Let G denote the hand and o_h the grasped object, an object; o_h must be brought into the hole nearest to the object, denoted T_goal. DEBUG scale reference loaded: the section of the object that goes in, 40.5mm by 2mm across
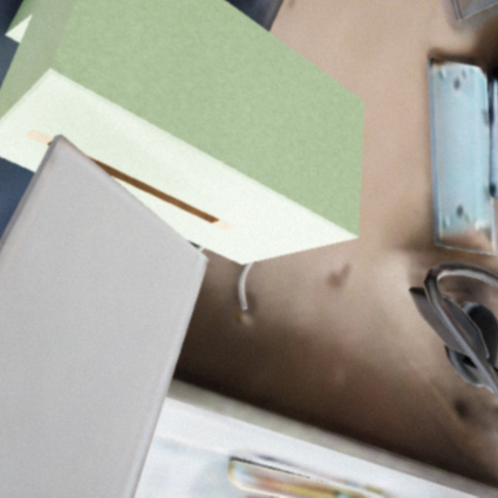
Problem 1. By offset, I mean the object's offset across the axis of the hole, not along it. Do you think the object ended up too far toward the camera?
Yes
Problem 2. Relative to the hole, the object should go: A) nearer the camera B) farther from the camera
B
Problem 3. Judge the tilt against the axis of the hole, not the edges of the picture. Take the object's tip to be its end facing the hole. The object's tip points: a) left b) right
b
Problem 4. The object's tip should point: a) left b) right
a
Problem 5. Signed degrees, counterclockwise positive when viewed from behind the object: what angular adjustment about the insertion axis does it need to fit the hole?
+14
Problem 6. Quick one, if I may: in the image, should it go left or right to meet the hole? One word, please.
left
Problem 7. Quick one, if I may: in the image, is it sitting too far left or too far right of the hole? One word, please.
right
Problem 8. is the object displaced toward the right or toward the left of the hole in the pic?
toward the right
